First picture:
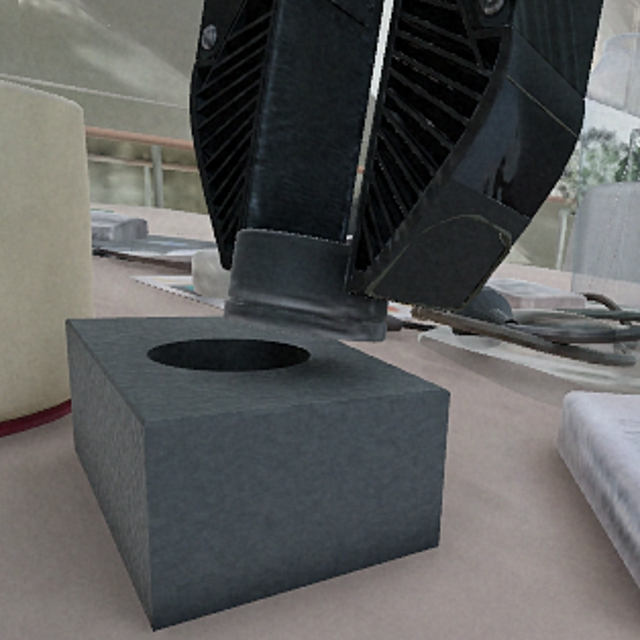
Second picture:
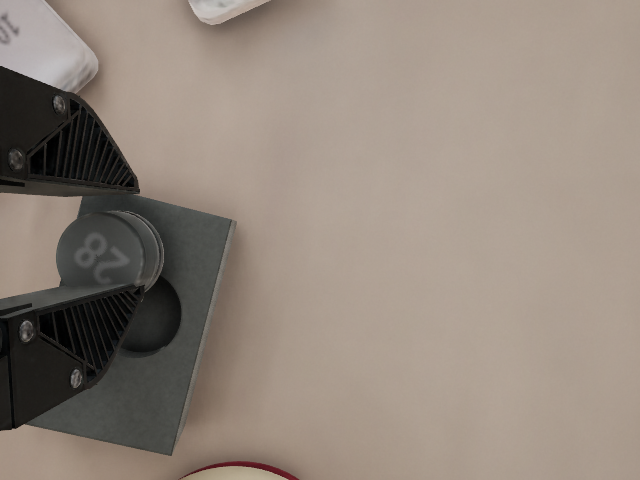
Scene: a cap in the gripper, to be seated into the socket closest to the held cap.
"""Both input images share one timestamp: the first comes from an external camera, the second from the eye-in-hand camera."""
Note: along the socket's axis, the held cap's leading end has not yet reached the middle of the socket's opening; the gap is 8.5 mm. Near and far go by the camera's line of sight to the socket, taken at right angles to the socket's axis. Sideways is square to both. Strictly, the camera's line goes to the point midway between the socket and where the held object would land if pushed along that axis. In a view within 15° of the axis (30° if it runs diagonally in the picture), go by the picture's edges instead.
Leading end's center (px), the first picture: (307, 330)
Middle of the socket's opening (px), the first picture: (232, 353)
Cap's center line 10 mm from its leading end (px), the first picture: (313, 279)
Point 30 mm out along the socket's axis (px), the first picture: (231, 209)
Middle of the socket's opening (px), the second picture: (135, 313)
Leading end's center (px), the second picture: (121, 255)
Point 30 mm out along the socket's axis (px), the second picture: (113, 326)
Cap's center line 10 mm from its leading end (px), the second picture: (108, 256)
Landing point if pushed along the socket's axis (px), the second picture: (127, 254)
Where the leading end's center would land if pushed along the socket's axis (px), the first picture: (306, 372)

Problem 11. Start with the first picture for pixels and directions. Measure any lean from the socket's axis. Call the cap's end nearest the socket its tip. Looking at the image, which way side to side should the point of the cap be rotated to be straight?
Right

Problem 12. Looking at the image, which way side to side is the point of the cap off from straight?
Left

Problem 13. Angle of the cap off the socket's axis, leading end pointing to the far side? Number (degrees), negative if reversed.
-6.3

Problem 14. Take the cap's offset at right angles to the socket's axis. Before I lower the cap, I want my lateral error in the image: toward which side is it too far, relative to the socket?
The right.

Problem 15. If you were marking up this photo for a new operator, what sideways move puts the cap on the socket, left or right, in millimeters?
Left, 14.4 mm

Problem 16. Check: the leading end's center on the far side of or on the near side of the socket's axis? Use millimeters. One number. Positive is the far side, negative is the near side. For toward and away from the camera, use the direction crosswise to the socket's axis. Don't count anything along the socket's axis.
-16.0
